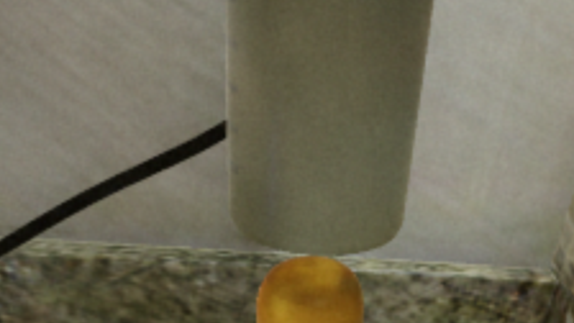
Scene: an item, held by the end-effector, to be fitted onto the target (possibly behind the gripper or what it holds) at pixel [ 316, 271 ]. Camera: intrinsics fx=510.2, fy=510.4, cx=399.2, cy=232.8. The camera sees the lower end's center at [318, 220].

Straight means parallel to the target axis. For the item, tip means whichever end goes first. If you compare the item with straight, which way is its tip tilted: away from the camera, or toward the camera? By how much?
Toward the camera, 3 degrees

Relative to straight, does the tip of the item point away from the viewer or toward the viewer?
toward
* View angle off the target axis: 57°
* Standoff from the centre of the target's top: 18.7 mm
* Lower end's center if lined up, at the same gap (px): [320, 220]
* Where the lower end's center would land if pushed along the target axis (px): [314, 271]
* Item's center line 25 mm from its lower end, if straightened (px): [323, 142]
